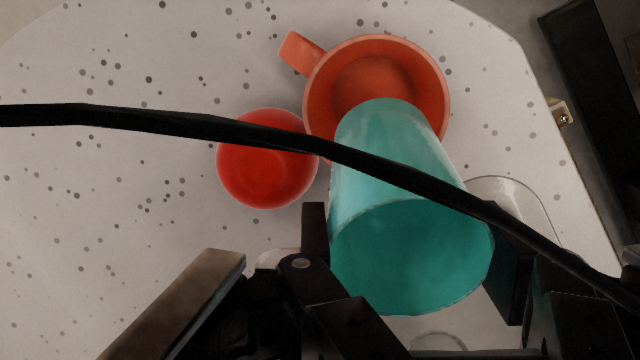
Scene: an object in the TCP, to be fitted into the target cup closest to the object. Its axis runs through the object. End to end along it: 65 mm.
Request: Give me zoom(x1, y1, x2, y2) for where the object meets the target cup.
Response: zoom(230, 0, 560, 330)
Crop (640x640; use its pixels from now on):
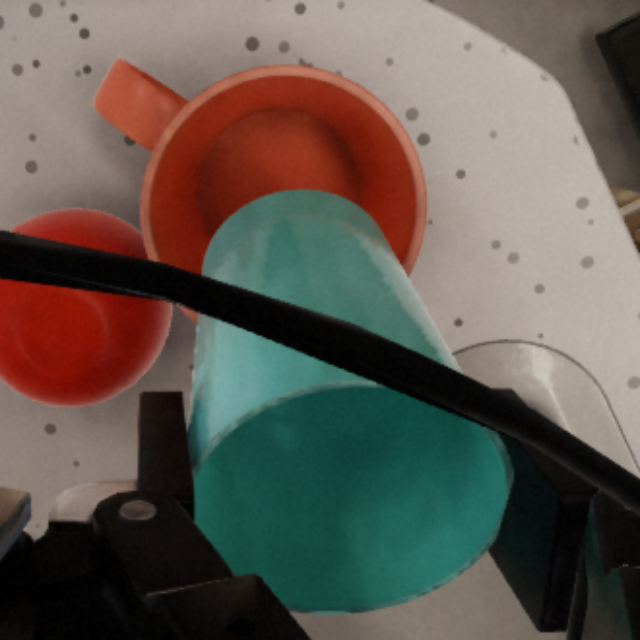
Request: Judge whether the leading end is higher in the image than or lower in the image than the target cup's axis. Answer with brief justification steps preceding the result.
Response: Leading end at (294, 269), target cup at (281, 213)
Gap along the axis ≈ 7.3 mm
Pushed straight in, it lands at (293, 263)
Its miss has a component of 49.7 px toward the bottom of the picture
Scale that way ≈ 4.87 px/mm
Offset = 49.7 / 4.87 = 10.2 mm
=> lower
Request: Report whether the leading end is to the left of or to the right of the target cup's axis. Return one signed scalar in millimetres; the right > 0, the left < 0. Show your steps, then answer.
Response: Leading end at (294, 269), target cup at (281, 213)
Gap along the axis ≈ 7.3 mm
Pushed straight in, it lands at (293, 263)
Its miss has a component of 13.3 px to the right
Scale that way ≈ 4.92 px/mm
Offset = 13.3 / 4.92 = 2.7 mm
=> 2.7
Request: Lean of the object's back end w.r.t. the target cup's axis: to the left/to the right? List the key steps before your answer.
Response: Leading end at (294, 269)
50 mm back along its center line: (330, 440)
If it were straight, that would be at (306, 329)
The difference has a component of 29.8 px to the right
At about 6.51 px/mm, that's 29.8 / 6.51 = 4.6 mm
Its back end leans asin(4.6 / 50) = 5° that way, so its leading end points to the left
=> right
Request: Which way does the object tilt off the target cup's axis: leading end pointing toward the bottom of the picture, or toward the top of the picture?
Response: up
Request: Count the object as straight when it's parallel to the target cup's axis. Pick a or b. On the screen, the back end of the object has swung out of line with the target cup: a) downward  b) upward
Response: a
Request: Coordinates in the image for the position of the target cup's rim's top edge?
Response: (285, 75)
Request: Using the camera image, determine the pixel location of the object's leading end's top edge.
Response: (302, 185)
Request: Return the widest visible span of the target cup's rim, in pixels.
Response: 270 px
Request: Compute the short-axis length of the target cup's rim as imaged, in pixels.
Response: 262 px
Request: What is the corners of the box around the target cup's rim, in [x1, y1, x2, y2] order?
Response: [149, 75, 417, 342]
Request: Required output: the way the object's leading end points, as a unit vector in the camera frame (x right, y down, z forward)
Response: [-0.02, -0.60, 0.80]
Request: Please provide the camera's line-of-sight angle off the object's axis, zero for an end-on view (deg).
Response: 34°
